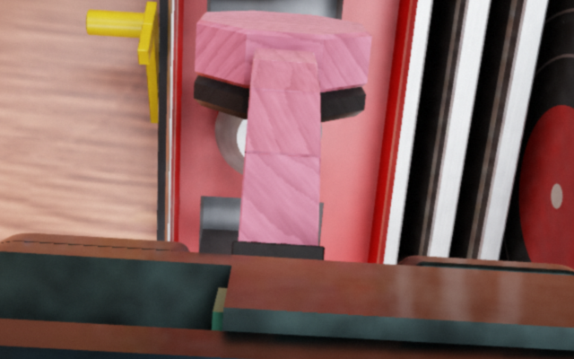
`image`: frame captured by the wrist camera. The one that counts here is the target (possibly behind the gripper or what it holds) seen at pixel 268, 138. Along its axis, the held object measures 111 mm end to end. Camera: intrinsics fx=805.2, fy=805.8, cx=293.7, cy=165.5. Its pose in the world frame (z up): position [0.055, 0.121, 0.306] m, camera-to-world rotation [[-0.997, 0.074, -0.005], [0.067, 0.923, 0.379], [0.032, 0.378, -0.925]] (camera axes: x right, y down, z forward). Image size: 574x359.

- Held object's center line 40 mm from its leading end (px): [270, 240]
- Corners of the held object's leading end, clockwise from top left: [246, 9], [320, 15], [292, 349], [227, 345]
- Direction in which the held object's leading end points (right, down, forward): [-0.02, -0.29, 0.96]
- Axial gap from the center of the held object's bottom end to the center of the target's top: 36.7 mm
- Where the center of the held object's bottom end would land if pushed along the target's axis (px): [270, 147]
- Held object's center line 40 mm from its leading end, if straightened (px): [272, 252]
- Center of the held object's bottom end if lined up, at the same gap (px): [268, 180]

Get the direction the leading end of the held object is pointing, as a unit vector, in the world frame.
[0.00, 0.09, -1.00]

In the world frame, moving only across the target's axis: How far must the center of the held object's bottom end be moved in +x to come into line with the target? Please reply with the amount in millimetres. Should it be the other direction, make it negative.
0.4

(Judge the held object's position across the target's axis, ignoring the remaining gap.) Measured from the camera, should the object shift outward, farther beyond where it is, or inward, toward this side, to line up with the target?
Inward

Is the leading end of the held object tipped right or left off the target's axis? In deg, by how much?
Right, 1°

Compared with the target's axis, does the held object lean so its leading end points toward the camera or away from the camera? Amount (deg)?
Away, 5°
